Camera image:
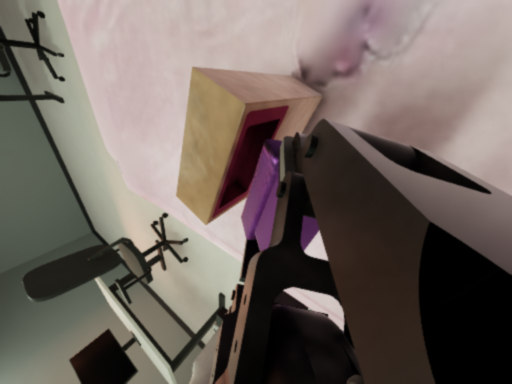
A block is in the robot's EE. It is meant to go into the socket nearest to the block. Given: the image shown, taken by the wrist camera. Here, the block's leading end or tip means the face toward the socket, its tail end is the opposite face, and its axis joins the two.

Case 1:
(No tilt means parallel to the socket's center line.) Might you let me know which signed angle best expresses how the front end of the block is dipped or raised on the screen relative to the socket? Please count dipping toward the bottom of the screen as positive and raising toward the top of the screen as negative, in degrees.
-19°

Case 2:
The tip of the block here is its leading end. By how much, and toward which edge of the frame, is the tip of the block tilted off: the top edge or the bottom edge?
19° toward the top edge

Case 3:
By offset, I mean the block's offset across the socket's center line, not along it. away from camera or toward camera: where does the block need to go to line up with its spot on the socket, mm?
toward camera, 3 mm

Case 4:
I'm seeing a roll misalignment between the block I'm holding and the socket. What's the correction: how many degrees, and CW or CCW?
3° CW

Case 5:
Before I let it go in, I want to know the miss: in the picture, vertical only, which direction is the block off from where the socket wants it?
Up

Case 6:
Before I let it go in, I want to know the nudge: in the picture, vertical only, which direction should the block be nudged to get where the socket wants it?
Down

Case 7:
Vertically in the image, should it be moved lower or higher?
Lower

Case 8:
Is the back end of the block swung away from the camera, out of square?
No
